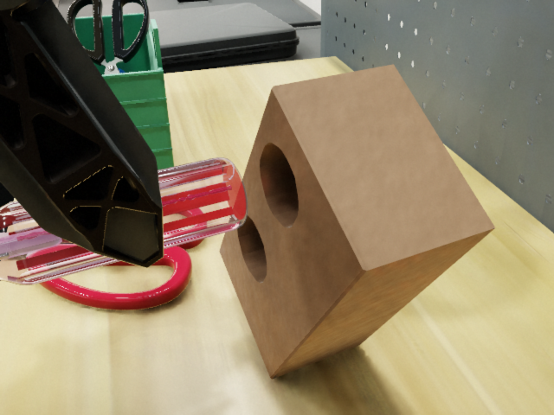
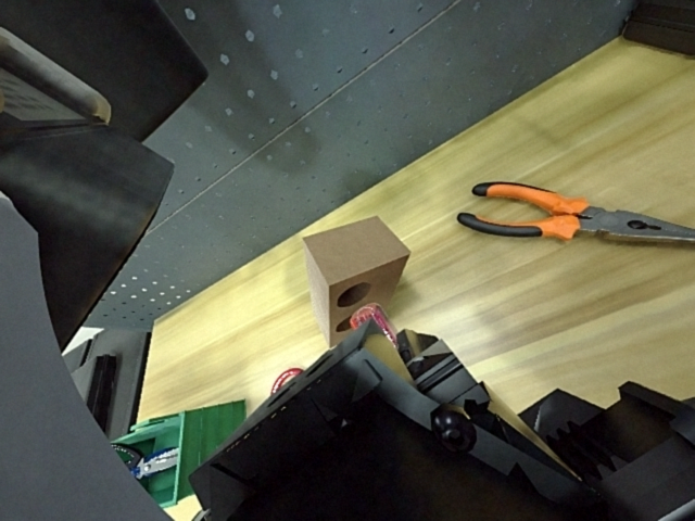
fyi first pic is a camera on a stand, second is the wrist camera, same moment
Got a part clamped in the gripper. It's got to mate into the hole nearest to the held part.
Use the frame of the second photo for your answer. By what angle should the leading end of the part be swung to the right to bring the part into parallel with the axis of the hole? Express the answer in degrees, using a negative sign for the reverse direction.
0
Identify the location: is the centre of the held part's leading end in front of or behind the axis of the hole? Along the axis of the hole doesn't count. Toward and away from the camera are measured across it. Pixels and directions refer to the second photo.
In front
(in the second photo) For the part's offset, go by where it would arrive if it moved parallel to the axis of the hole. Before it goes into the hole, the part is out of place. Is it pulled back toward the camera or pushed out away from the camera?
Pulled back
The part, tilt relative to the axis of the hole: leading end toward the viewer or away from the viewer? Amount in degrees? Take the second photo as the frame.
0°
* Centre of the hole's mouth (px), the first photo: (278, 185)
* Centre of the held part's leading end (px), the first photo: (236, 190)
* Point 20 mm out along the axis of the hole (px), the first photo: (217, 201)
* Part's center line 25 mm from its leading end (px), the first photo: (155, 211)
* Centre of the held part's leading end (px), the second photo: (363, 311)
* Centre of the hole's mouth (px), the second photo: (354, 295)
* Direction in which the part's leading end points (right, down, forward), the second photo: [-0.47, -0.69, 0.56]
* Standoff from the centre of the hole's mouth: 13.8 mm
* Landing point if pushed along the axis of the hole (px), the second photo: (353, 294)
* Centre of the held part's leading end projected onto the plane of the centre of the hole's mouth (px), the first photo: (278, 180)
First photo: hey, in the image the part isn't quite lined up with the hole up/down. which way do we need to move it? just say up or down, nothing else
down
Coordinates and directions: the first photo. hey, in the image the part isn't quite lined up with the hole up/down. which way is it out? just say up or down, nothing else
up
